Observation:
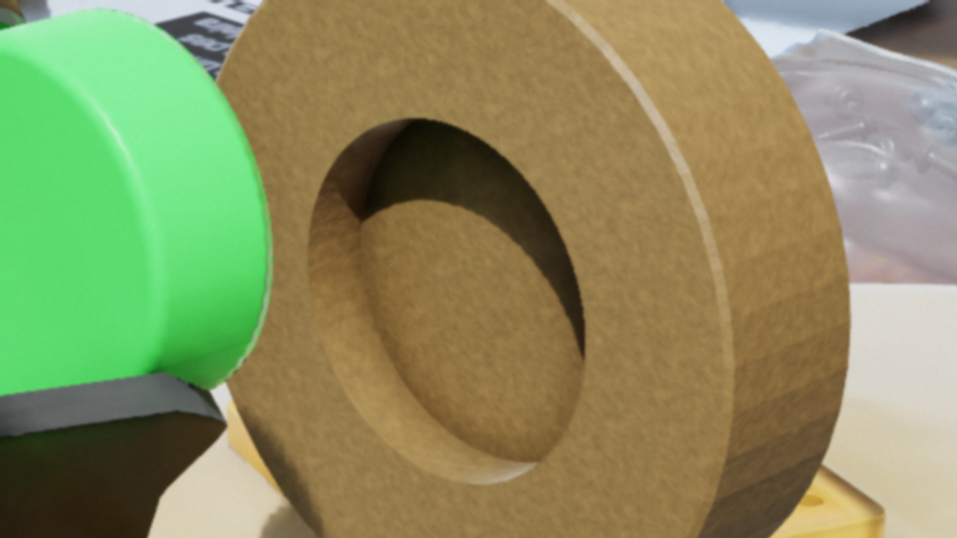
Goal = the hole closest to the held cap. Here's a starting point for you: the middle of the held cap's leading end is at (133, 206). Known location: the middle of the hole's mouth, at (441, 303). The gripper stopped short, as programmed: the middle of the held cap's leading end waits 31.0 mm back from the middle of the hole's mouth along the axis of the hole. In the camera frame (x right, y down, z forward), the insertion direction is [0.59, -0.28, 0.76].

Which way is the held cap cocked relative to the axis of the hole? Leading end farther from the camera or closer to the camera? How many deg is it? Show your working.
Leading end at (133, 206)
10 mm back along its center line: (37, 234)
If it were straight, that would be at (38, 232)
The difference has a component of 1.2 px farther from the camera
At about 7.66 px/mm, that's 1.2 / 7.66 = 0.2 mm
Its back end leans asin(0.2 / 10) = 1° that way, so its leading end points closer to the camera
Final answer: 1° closer
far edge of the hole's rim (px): (320, 338)
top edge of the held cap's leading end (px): (67, 14)
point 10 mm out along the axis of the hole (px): (365, 330)
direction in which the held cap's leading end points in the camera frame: [0.60, -0.29, 0.75]
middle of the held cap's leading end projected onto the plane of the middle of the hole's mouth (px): (393, 133)
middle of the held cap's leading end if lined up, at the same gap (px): (188, 391)
